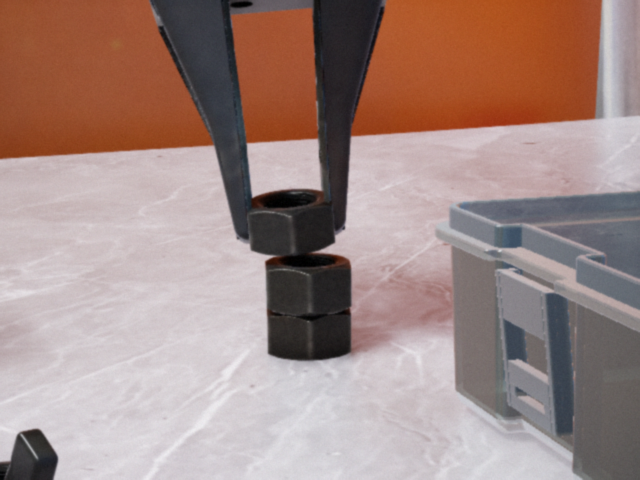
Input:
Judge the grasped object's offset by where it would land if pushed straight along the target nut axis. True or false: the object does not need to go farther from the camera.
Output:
True
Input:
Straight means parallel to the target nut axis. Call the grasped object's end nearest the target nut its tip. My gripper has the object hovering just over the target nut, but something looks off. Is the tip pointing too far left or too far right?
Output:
Too far right.
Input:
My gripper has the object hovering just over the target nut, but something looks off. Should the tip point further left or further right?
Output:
Further left.
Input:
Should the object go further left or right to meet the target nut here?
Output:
right
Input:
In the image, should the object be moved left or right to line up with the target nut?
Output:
Right
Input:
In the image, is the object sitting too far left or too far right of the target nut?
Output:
Left
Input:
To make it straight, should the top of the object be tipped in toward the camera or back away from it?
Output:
It should be tipped 6 degrees back away from the camera.
